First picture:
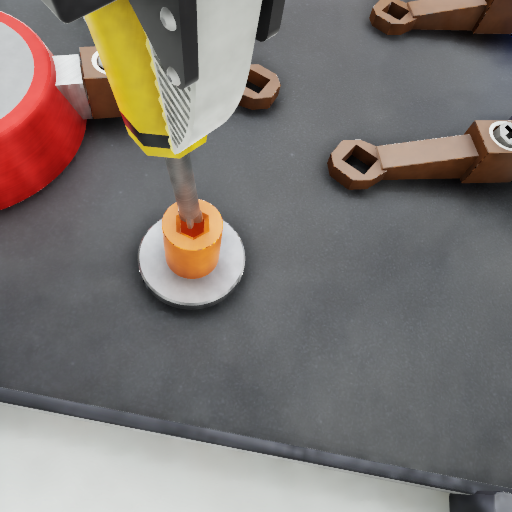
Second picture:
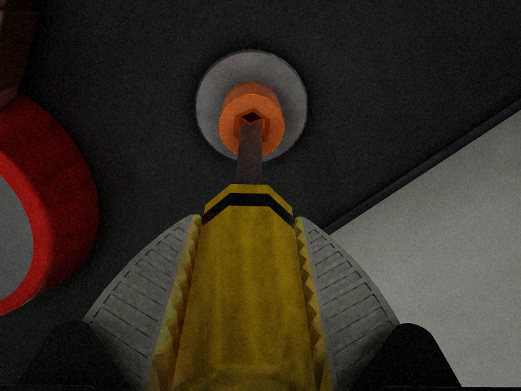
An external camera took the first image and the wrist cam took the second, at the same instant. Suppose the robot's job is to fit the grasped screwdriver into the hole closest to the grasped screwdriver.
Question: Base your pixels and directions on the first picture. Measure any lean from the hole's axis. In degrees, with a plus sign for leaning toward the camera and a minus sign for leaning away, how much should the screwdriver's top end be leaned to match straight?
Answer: -4°
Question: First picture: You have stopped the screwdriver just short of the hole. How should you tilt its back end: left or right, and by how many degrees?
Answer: Right, 6°
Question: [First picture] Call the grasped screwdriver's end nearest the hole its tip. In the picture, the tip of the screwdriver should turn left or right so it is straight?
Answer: left
